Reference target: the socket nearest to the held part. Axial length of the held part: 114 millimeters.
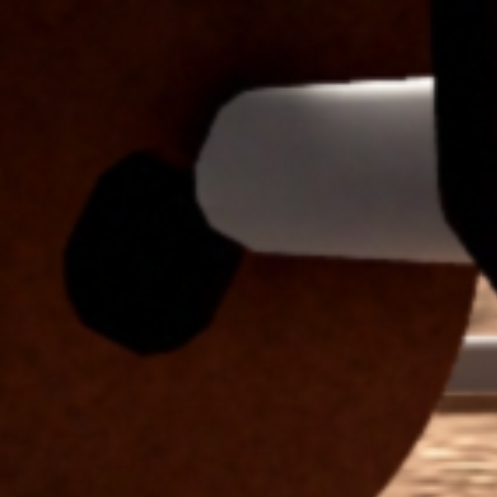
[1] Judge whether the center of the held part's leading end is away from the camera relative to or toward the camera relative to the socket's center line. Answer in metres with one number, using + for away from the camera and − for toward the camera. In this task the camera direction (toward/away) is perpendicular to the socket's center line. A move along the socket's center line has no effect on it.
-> 0.0067

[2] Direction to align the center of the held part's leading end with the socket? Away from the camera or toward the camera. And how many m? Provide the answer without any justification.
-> 0.0067 m toward

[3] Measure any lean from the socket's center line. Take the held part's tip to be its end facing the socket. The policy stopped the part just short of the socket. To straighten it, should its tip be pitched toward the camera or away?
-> Its tip should be pitched toward the camera.

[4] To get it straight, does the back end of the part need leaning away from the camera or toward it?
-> Away from the camera

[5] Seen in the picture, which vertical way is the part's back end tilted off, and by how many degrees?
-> Up, 7.2°

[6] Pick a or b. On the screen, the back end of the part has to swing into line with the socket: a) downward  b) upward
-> a

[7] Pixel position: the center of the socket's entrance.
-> (155, 252)

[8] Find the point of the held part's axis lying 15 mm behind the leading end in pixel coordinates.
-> (360, 170)

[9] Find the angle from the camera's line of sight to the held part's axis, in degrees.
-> 29.0

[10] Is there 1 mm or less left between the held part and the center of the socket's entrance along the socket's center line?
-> yes

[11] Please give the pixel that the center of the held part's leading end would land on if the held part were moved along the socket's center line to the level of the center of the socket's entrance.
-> (257, 168)
